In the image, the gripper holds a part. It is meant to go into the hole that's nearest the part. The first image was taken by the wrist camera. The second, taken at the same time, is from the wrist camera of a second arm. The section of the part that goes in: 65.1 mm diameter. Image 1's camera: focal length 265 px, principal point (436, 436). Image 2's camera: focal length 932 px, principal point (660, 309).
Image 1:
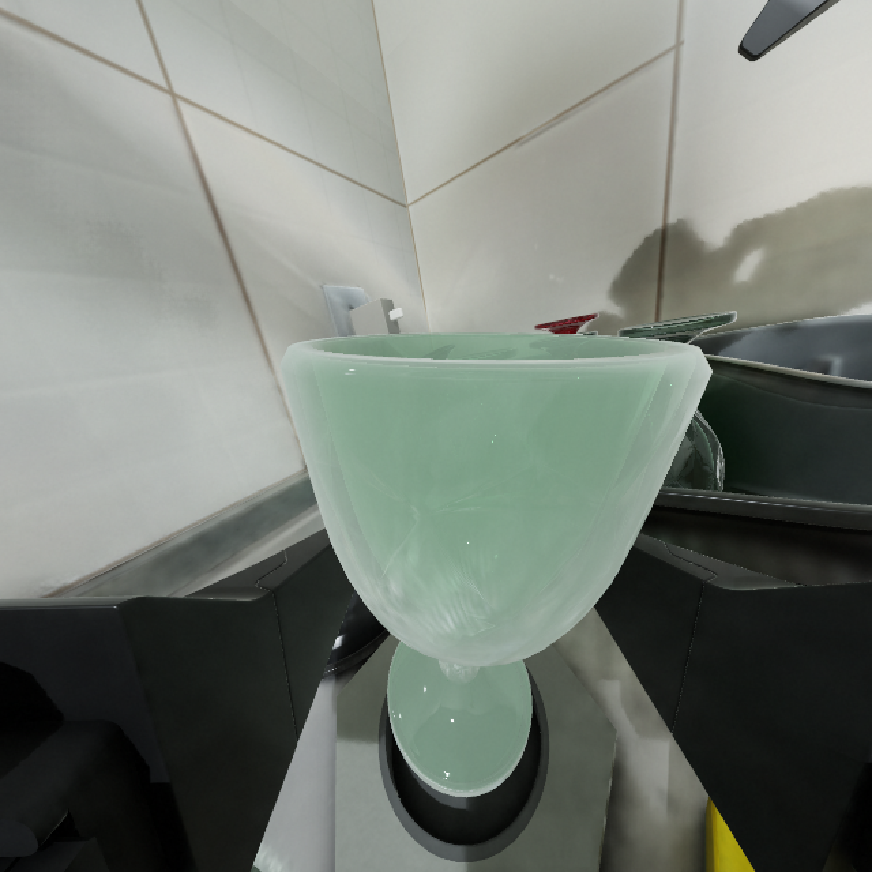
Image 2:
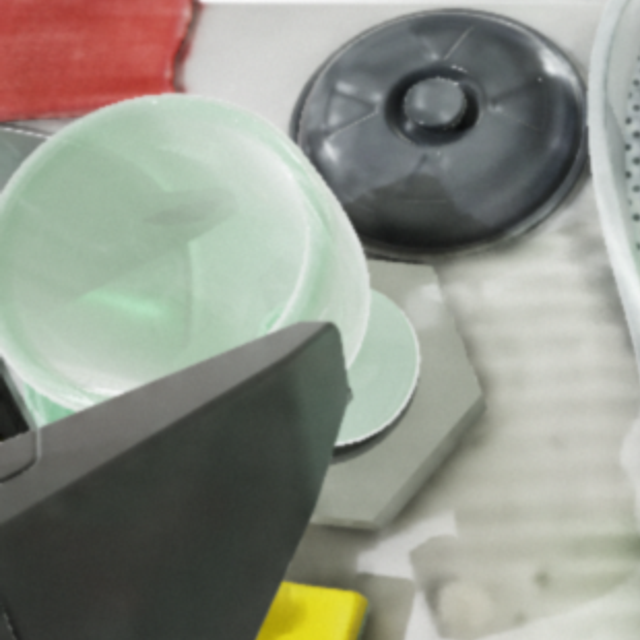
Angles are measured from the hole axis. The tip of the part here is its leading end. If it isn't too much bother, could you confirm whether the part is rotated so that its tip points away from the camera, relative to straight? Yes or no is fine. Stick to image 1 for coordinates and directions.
Yes
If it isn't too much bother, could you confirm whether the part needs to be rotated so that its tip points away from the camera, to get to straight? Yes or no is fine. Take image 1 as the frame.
No
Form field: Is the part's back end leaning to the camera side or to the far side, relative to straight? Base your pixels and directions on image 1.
The back end leans 7° to the camera side.
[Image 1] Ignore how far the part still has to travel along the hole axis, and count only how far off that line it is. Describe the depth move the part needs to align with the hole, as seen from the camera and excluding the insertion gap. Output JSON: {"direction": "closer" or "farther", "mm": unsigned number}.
{"direction": "closer", "mm": 7}
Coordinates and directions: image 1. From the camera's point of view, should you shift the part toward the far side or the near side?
The near side
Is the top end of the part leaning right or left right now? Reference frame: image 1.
Right
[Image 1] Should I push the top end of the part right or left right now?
Left
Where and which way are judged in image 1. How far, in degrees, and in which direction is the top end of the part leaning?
9° to the right
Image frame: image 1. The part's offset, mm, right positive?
2 mm
